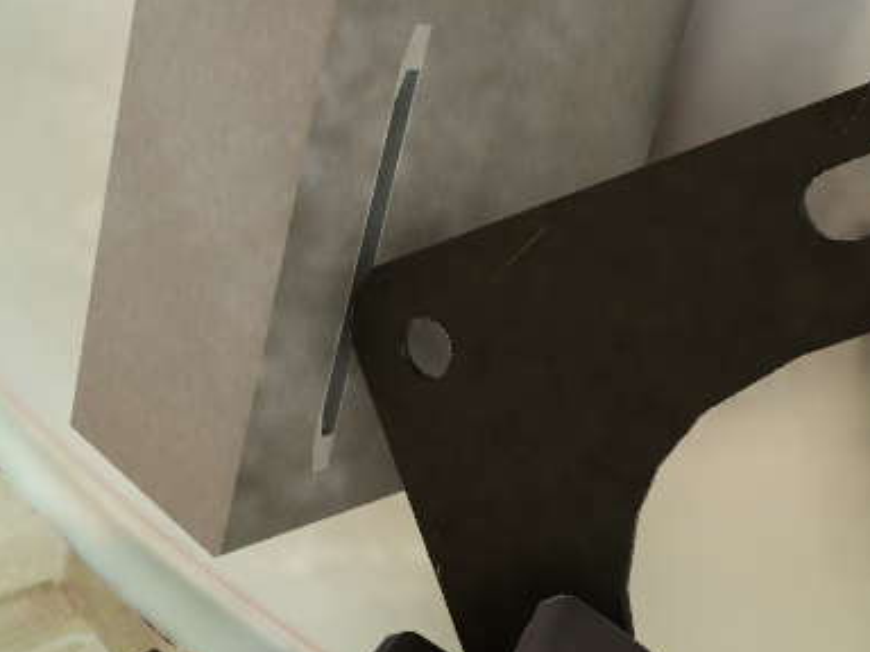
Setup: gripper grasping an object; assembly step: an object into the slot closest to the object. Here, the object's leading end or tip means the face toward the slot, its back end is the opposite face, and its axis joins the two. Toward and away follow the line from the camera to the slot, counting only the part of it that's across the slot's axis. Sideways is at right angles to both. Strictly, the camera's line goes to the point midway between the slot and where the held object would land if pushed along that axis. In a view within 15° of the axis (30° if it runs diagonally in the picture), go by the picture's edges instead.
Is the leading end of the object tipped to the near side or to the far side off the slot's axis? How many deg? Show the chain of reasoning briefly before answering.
Leading end at (352, 297)
50 mm back along its center line: (739, 555)
If it were straight, that would be at (732, 537)
The difference has a component of 19.5 px to the far side
At about 3.67 px/mm, that's 19.5 / 3.67 = 5.3 mm
Its back end leans asin(5.3 / 50) = 6° that way, so its leading end points to the near side
Final answer: 6° to the near side
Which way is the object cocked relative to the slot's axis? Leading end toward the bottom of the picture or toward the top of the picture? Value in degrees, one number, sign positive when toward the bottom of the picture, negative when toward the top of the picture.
-1
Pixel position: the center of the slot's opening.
(365, 262)
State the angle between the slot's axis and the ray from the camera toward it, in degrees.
52
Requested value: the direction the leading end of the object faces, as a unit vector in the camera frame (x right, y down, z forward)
[-0.71, -0.44, 0.54]
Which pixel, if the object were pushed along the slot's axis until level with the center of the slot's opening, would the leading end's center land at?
(343, 291)
